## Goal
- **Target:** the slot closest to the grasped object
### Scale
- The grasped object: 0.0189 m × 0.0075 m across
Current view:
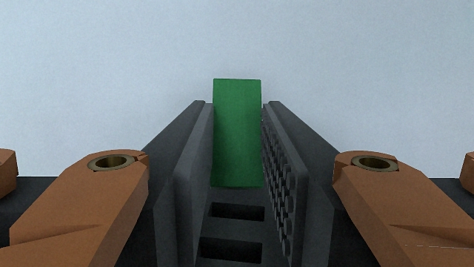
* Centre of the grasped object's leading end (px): (236, 188)
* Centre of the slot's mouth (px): (236, 211)
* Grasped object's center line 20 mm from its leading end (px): (236, 135)
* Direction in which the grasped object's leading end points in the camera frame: [0.00, 0.95, -0.30]
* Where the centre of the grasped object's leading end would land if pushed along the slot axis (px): (236, 200)
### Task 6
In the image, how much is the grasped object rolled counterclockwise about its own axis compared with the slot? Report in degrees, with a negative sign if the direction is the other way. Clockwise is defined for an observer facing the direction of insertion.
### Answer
10
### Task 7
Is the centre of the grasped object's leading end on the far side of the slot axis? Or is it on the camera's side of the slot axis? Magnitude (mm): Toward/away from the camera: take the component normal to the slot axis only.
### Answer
6 mm to the far side
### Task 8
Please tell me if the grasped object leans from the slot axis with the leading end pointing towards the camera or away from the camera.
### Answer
Towards
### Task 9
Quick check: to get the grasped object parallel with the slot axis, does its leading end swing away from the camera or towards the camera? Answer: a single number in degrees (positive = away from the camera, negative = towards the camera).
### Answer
42
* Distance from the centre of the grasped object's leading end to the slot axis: 6 mm
